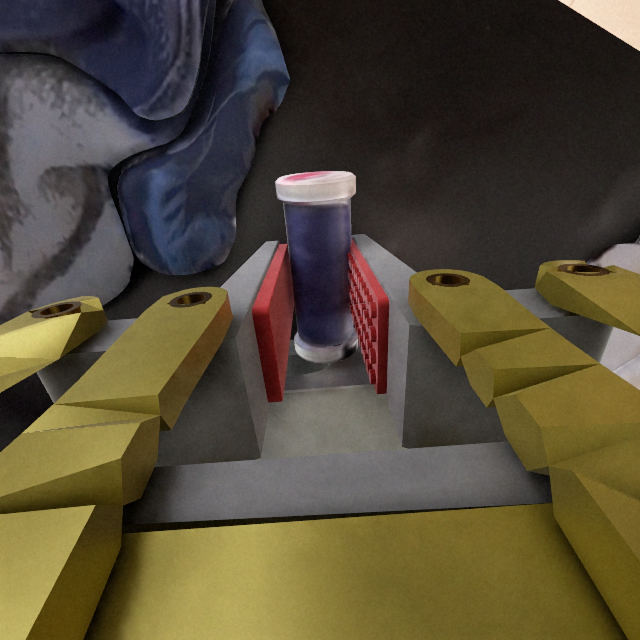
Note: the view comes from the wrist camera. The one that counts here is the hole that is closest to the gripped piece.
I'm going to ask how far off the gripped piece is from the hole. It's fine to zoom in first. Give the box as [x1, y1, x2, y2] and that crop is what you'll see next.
[150, 130, 450, 430]
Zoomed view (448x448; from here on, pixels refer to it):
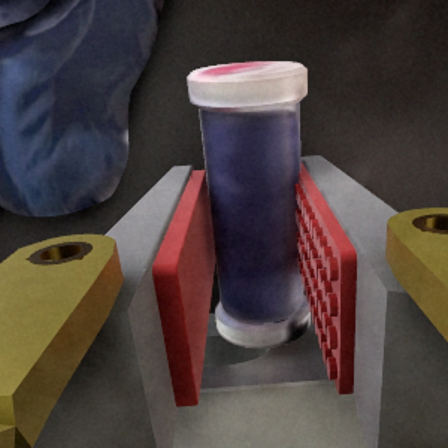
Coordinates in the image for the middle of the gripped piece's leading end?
(263, 323)
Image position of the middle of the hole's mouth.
(212, 349)
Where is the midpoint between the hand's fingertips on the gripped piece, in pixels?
(250, 214)
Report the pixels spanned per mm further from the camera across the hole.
1.3
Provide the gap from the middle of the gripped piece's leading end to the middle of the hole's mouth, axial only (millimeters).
4 mm
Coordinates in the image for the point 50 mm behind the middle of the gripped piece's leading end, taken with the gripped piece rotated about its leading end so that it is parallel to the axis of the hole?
(252, 112)
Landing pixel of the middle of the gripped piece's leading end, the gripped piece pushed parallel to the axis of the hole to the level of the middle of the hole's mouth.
(264, 341)
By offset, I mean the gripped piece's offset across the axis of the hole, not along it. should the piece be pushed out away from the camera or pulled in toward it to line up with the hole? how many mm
pulled in toward the camera, 4 mm
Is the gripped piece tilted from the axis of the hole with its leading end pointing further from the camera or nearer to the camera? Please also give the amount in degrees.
further, 23 degrees
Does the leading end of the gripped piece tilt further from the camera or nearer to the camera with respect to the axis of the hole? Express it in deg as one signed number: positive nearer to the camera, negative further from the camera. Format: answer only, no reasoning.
-23
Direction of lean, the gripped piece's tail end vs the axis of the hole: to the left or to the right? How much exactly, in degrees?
left, 2 degrees
